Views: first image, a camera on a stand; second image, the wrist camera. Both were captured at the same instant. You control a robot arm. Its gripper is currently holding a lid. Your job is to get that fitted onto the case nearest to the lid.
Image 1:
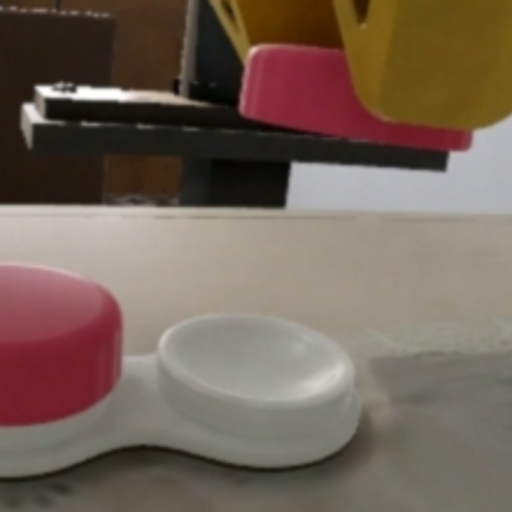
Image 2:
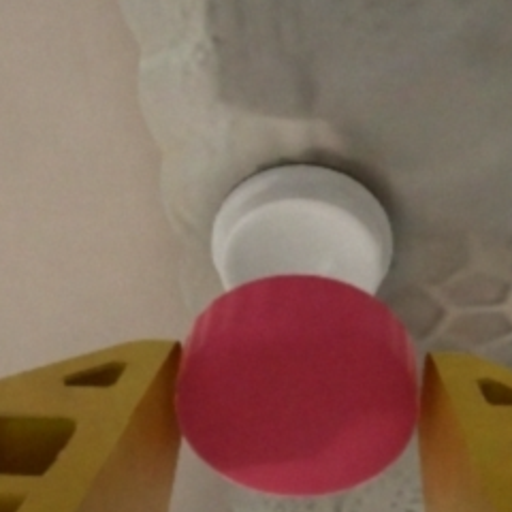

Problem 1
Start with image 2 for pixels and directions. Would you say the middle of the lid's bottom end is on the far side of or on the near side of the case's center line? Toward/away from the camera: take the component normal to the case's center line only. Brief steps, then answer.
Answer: Image 2: leading end at (299, 366), case at (300, 269)
Image 1: leading end at (355, 128), case at (257, 352)
Let g be the gap along the axis, d the offset away from image 2's camera, and s the offset to the right in image 2
s ≈ 0.7 mm
In image 2 it looks 11.8 mm out along the axis: 0.6 g + 0.8 d = 11.8
In image 1 it looks 28.0 mm out along the axis: 0.89 g - 0.14 d - 0.42 s = 28.0
Solving: g = 30.5 mm, d = -8.1 mm
So: Near side
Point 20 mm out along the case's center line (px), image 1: (279, 204)
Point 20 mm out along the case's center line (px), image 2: (294, 357)
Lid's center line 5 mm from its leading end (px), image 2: (297, 397)
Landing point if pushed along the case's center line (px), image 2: (307, 227)
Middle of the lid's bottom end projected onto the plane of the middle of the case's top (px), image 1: (316, 354)
